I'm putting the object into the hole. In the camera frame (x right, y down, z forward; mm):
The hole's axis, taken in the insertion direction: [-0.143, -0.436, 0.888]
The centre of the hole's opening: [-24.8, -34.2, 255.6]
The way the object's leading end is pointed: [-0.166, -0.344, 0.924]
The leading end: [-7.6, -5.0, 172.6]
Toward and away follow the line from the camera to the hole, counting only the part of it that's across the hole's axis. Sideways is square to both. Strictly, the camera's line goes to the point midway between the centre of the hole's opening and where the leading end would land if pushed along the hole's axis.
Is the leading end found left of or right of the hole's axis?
Right
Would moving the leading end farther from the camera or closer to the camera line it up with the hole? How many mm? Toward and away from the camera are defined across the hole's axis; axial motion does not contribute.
Farther, 9 mm
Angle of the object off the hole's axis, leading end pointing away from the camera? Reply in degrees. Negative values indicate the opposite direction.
5
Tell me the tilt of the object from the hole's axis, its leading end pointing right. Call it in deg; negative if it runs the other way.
-2
